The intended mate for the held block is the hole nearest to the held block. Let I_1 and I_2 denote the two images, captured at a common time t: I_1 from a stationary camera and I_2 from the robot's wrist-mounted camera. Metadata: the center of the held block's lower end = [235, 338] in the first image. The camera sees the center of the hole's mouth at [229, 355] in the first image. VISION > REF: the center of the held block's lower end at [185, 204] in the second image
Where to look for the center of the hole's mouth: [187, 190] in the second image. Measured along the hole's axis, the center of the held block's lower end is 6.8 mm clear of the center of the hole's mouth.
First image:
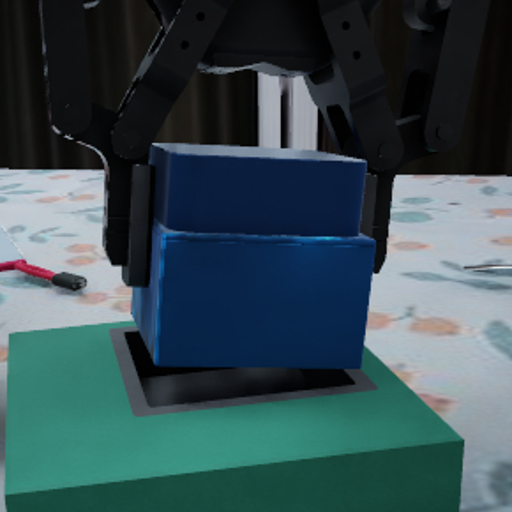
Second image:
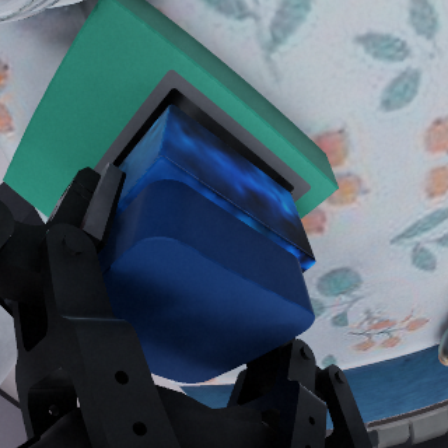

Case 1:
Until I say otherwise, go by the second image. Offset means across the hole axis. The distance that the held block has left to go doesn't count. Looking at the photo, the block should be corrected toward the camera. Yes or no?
Yes
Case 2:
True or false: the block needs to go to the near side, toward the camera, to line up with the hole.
True
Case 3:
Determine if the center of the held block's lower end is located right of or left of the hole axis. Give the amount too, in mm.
1 mm right
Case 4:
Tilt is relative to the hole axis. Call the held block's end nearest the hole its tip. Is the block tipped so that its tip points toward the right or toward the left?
Its tip points toward the left.
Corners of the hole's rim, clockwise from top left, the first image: [123, 332], [293, 314], [357, 384], [148, 407]
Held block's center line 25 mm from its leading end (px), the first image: [241, 263]
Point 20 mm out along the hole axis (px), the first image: [227, 299]
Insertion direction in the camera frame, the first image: [0.07, 0.94, 0.32]
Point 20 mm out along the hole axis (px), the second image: [178, 219]
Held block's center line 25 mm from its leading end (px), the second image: [183, 247]
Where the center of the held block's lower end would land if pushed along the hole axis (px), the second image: [188, 195]
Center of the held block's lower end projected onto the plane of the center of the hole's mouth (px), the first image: [236, 357]
